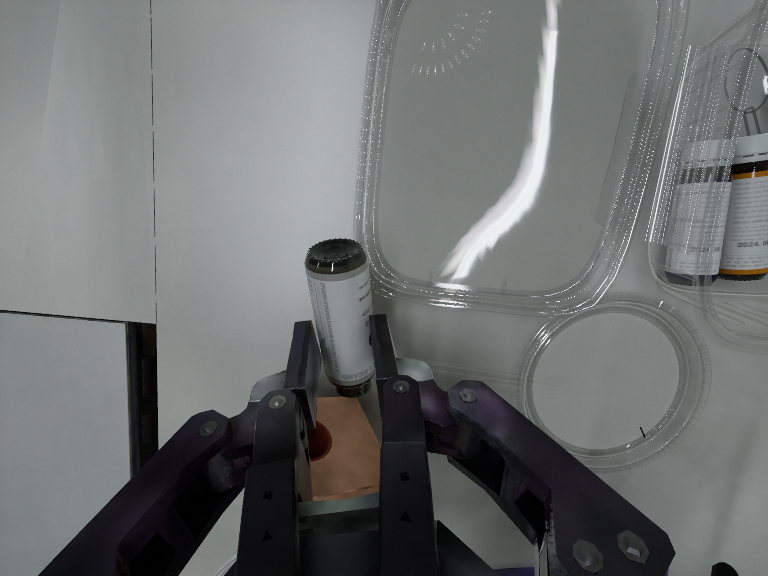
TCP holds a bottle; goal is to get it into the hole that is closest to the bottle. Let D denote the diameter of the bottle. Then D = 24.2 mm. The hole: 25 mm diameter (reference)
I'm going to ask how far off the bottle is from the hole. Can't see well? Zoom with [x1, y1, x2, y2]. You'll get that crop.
[220, 220, 540, 540]
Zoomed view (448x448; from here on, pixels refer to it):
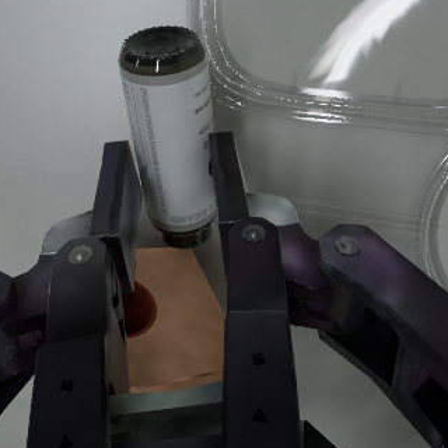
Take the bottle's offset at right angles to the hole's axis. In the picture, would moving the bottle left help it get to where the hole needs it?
Yes
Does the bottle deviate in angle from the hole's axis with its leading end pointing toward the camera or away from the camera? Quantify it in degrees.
Away, 12 degrees
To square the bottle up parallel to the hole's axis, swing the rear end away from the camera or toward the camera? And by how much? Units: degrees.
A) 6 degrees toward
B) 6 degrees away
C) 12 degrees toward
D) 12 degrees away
D
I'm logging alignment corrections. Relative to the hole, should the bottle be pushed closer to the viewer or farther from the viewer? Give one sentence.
It should be pushed closer to the viewer.
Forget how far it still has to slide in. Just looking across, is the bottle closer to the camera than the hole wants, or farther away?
farther away
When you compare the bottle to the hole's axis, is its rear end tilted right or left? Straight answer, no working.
Left
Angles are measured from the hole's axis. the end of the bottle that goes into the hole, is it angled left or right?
right
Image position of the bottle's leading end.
(186, 228)
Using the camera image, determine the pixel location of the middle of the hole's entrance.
(119, 304)
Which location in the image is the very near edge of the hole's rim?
(107, 332)
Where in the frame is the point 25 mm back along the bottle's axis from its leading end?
(178, 170)
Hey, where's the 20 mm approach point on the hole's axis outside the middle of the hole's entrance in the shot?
(134, 263)
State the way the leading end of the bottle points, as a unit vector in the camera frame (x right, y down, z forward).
[0.06, 0.85, 0.53]
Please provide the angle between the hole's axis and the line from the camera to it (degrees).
44 degrees
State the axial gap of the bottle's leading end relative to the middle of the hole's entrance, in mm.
38 mm
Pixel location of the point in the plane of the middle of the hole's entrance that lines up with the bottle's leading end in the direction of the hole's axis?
(154, 308)
